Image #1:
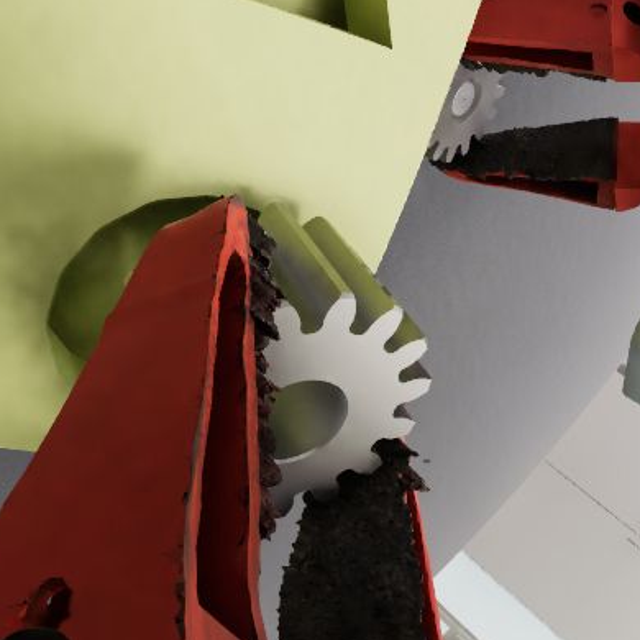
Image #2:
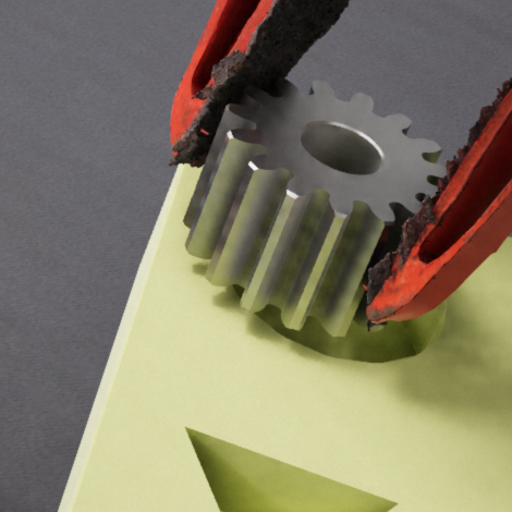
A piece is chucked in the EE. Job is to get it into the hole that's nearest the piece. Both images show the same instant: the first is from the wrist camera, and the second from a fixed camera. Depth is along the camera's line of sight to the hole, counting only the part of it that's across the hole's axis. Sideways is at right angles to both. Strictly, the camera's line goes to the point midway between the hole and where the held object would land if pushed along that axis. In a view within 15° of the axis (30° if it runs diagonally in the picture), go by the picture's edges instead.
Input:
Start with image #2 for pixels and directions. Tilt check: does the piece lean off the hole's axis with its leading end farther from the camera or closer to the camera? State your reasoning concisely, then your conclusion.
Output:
If it were straight, the piece would be seen about 52° from end-on
It's seen about 57° from end-on
Its tail end leans 57 - 52 = 5° farther from the camera, so its leading end points closer to the camera
Answer: closer
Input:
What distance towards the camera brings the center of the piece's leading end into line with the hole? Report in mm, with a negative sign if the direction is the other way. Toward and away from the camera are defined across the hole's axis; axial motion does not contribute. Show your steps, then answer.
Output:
Image #2: leading end at (294, 261), hole at (334, 276)
Image #1: leading end at (238, 317), hole at (181, 319)
Let g be the gap along the axis, d the offset away from image #2's camera, and s the offset to the right in image #2
s ≈ -7.6 mm
In image #2 it looks -0.4 mm out along the axis: 0.79 g + 0.61 d + 0.01 s = -0.4
In image #1 it looks 8.3 mm across the axis (right is positive): -0.75 d - 0.67 s = 8.3
Solving: g = 2.9 mm, d = -4.3 mm
Answer: -4.3
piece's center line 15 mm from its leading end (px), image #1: (270, 376)
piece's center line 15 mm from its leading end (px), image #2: (322, 194)
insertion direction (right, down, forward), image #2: [-0.30, 0.72, 0.62]
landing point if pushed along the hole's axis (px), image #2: (289, 273)
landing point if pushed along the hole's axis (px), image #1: (232, 308)
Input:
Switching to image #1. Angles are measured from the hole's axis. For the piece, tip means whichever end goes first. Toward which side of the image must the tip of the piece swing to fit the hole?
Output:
Left
